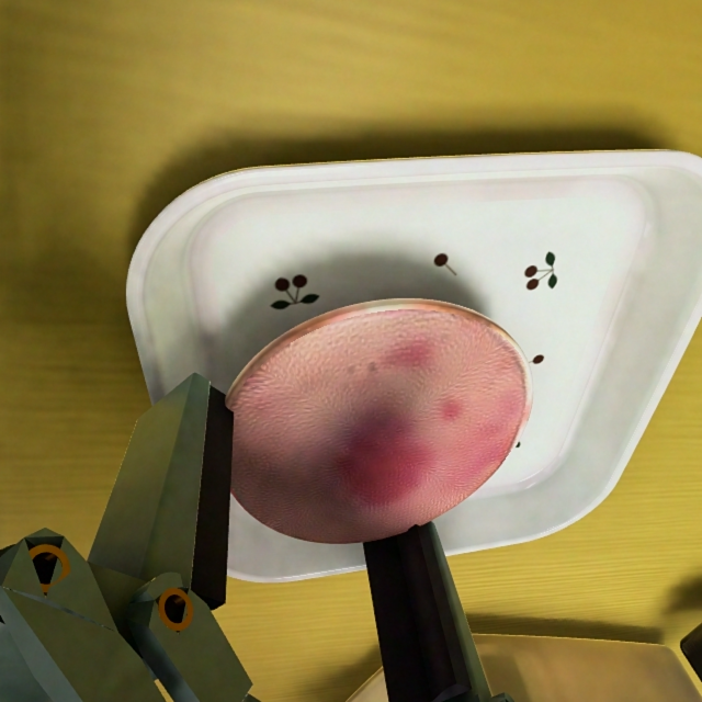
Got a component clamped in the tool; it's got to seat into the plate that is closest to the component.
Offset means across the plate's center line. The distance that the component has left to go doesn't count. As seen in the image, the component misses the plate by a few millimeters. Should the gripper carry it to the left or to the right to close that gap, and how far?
To the right, 16.4 mm
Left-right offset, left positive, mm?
16.4 mm
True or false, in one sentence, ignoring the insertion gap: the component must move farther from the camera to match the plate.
True, it must move farther from the camera.
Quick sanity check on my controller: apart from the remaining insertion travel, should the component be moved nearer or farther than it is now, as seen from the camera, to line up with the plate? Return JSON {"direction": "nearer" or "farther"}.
{"direction": "farther"}
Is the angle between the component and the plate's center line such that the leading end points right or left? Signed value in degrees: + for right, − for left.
-2
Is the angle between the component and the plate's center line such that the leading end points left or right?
left
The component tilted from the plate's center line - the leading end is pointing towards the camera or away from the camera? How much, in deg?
away, 1°
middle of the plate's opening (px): (434, 419)
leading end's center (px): (378, 434)
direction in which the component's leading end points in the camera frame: [-0.21, -0.58, 0.79]
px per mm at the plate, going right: 3.4
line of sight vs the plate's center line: 49°
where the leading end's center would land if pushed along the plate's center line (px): (372, 416)
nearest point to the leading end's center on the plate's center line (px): (442, 437)
